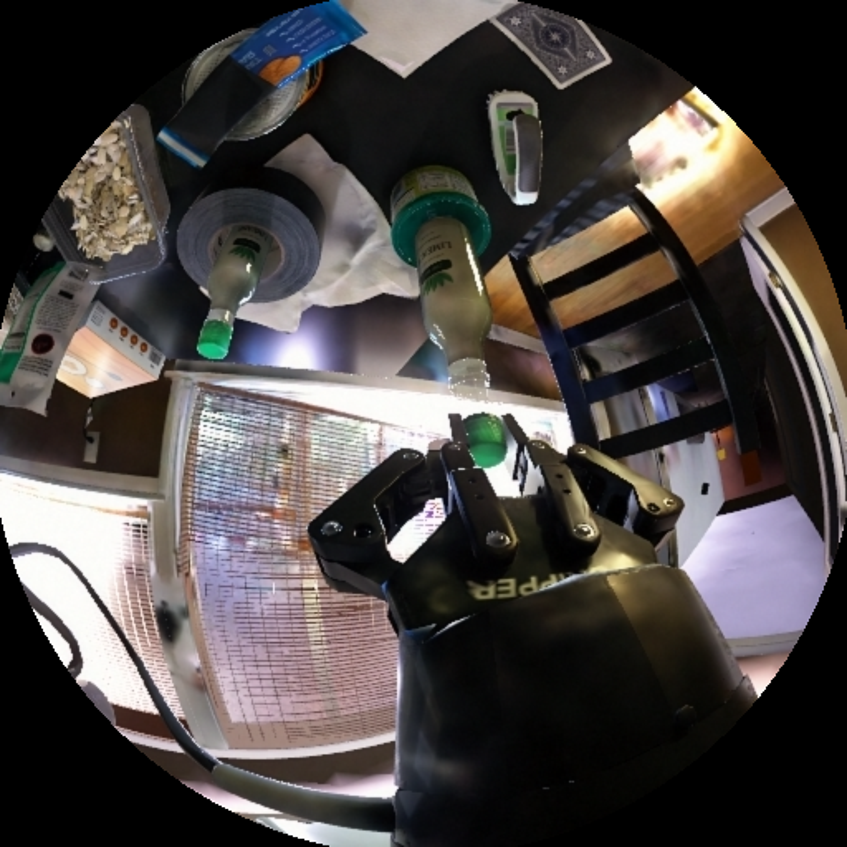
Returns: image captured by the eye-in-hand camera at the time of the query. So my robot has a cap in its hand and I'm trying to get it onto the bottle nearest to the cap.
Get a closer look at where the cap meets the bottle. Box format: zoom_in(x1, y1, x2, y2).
zoom_in(410, 380, 580, 550)
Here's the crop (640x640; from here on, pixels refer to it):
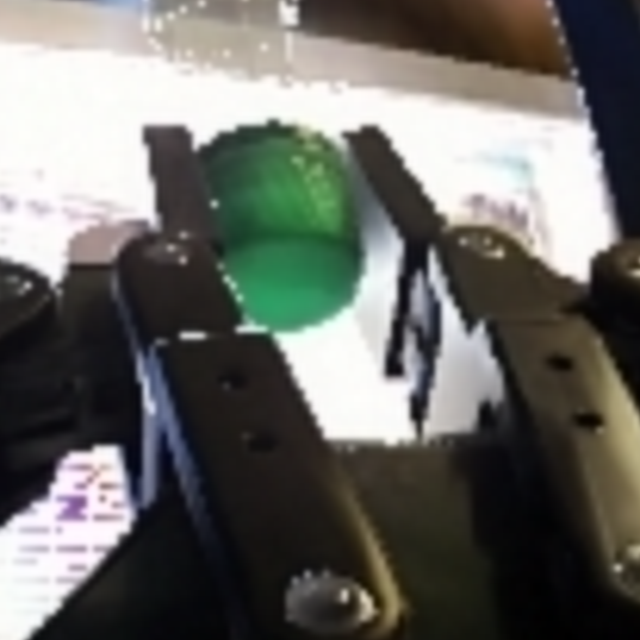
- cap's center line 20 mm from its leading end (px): (279, 287)
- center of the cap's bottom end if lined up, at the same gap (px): (245, 181)
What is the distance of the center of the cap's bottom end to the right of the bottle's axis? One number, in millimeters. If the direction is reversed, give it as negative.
2.8
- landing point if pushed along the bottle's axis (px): (254, 115)
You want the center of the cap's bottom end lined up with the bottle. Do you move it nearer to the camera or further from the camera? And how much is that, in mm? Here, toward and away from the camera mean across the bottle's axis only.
Hard to tell from this view: probably between 0.0 mm and 13.0 mm further. I'd look again from closer, or from another side.
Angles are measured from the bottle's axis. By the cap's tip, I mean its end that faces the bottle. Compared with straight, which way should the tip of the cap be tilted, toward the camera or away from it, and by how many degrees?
Toward the camera, 24°
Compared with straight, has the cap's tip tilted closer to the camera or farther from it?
Farther from the camera.
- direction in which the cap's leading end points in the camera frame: [0.00, -0.76, 0.65]
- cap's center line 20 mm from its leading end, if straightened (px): (281, 308)
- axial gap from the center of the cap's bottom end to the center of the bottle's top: 9.6 mm
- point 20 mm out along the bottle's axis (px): (254, 248)
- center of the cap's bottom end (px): (263, 176)
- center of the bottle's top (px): (237, 121)
